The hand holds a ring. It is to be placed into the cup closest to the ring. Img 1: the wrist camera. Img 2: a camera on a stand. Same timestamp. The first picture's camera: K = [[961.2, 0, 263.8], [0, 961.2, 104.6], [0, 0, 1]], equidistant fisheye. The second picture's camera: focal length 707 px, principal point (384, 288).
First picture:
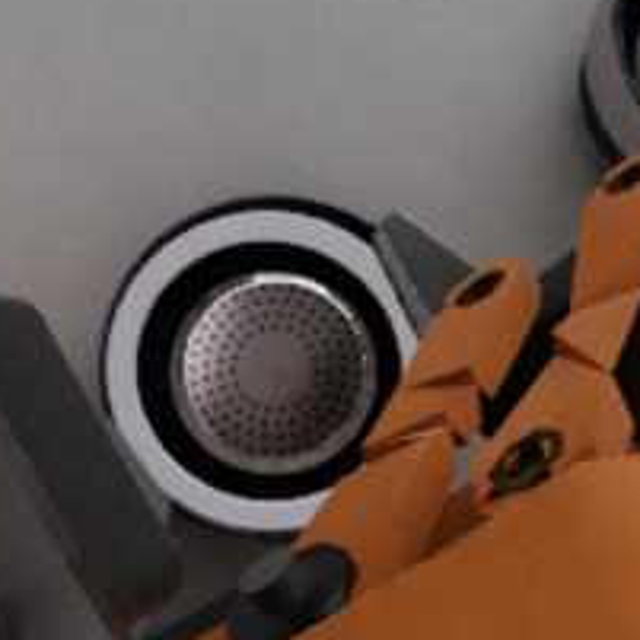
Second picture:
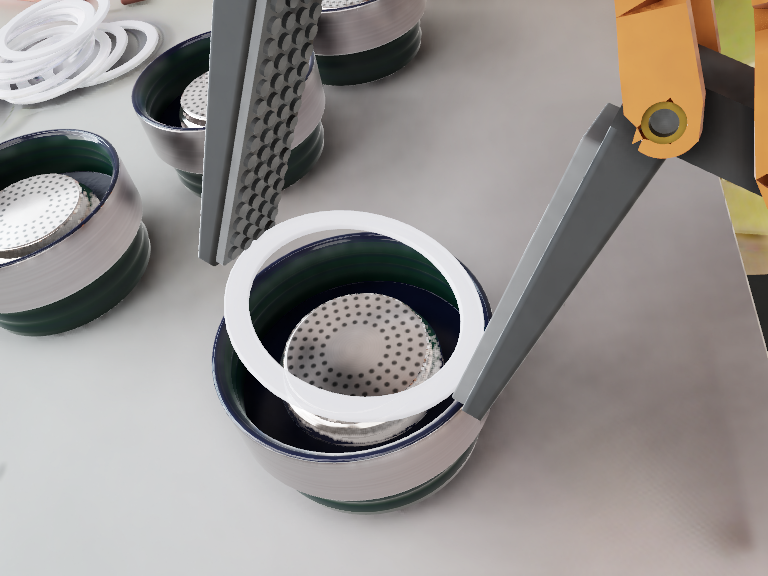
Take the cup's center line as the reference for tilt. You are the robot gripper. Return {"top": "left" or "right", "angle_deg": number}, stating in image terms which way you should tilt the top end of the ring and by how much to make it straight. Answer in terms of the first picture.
{"top": "right", "angle_deg": 9}

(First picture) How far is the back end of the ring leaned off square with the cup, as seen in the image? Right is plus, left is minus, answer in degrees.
-9°

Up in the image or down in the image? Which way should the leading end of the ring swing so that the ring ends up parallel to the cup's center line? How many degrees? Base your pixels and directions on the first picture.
15 degrees down

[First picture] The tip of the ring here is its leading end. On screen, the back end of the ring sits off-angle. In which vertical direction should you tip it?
Up

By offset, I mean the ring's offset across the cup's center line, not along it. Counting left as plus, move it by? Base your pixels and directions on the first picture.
-2 mm

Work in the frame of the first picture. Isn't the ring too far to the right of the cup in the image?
No

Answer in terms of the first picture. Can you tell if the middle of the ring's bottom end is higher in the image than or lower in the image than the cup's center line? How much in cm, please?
0.3 cm lower

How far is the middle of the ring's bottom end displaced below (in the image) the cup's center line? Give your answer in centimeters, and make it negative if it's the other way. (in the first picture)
+0.3
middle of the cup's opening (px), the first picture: (277, 365)
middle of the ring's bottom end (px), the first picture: (266, 373)
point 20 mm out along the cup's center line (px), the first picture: (283, 353)
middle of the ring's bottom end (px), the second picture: (356, 307)
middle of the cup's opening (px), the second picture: (350, 331)
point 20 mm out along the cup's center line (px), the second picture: (333, 276)
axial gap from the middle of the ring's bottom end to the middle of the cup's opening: 1.0 cm
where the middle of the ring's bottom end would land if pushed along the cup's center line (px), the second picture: (363, 333)
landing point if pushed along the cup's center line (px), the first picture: (264, 378)
